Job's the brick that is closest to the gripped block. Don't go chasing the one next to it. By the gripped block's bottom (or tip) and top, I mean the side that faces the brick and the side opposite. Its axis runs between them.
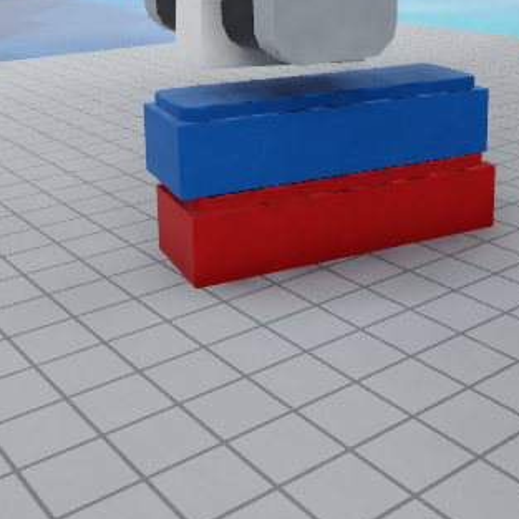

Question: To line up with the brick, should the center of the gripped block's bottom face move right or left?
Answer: Right
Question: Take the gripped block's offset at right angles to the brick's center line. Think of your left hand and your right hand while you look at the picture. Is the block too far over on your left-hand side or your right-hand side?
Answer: It's too far over on the left-hand side.
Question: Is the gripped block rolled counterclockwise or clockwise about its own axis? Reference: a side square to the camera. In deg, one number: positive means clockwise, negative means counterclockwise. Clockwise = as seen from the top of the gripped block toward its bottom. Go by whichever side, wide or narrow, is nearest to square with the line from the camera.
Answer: -18
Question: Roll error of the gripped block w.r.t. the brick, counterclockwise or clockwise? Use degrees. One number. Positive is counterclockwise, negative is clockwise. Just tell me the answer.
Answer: -6
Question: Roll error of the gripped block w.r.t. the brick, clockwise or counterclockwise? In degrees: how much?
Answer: Clockwise, 6°
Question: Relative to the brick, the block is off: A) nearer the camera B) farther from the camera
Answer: B
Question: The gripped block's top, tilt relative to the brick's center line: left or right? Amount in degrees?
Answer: Right, 1°
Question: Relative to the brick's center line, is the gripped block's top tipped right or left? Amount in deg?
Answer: Right, 1°
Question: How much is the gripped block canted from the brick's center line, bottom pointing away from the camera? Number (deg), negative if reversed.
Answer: -1
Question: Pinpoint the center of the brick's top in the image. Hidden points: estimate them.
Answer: (320, 81)
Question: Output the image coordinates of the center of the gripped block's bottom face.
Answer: (268, 56)
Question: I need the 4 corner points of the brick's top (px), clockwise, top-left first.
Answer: (149, 88), (427, 61), (481, 74), (182, 108)
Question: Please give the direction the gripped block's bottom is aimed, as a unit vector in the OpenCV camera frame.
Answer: [-0.01, 0.98, 0.21]
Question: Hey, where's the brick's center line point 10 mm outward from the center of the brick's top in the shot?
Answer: (320, 11)
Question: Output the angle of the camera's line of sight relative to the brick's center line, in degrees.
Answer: 79°
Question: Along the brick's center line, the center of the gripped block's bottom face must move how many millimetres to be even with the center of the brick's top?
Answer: 3.2 mm
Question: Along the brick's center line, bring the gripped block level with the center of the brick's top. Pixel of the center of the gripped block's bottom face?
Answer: (269, 78)
